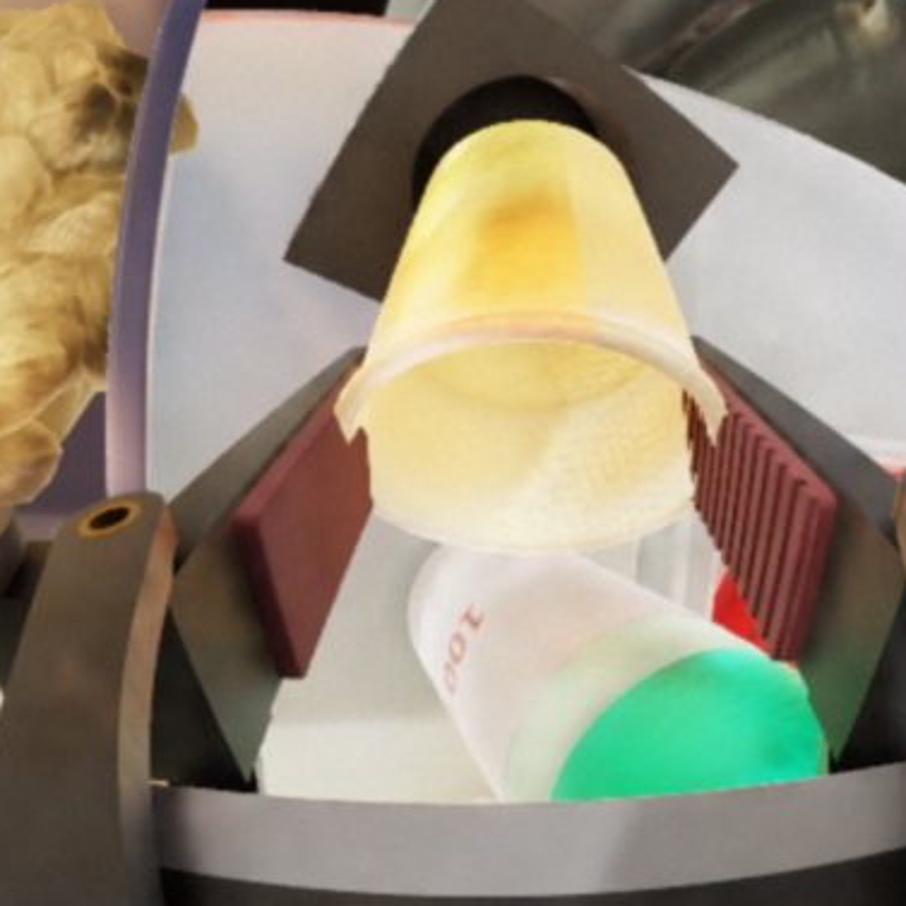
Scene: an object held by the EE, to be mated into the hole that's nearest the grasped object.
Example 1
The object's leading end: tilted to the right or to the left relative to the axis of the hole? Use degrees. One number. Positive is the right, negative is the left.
12

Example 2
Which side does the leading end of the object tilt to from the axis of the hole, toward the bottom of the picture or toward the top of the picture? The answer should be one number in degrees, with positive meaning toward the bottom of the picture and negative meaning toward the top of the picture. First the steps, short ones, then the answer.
Leading end at (529, 206)
50 mm back along its center line: (530, 366)
If it were straight, that would be at (606, 274)
The difference has a component of 98.6 px toward the bottom of the picture
At about 5.56 px/mm, that's 98.6 / 5.56 = 17.7 mm
Its tail end leans asin(17.7 / 50) = 21° that way, so its leading end points toward the top of the picture
Final answer: -21

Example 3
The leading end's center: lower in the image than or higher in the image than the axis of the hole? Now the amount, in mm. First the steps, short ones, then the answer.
Leading end at (529, 206), hole at (528, 186)
Gap along the axis ≈ 11.0 mm
Pushed straight in, it lands at (518, 196)
Its miss has a component of 9.7 px toward the bottom of the picture
Scale that way ≈ 3.93 px/mm
Offset = 9.7 / 3.93 = 2.5 mm
Final answer: lower, 2.5 mm
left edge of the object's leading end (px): (427, 200)
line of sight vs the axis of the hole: 18 degrees
